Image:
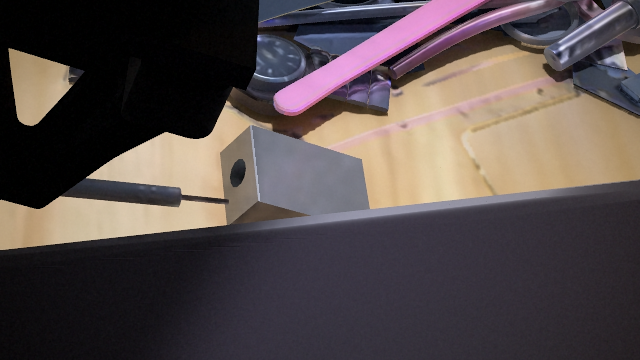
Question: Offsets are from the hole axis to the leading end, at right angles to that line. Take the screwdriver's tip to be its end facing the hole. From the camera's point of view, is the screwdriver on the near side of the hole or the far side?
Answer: The near side.
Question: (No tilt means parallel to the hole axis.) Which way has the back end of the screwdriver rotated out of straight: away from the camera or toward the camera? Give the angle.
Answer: Away from the camera, 11.7°
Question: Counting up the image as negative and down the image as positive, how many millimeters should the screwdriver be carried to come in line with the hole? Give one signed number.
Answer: -8.6 mm
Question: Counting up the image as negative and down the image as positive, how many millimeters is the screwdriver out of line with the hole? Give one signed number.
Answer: +8.6 mm
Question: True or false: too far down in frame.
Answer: True
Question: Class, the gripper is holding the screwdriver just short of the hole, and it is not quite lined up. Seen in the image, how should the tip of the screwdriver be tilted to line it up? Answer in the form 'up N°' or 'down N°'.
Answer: down 9.1°
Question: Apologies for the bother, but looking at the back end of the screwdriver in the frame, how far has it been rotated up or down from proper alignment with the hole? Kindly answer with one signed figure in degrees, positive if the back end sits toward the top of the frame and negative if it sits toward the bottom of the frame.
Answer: -9.1°
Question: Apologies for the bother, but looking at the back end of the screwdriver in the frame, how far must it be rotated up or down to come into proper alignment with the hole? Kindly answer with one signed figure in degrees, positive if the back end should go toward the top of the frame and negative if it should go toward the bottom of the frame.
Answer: +9.1°
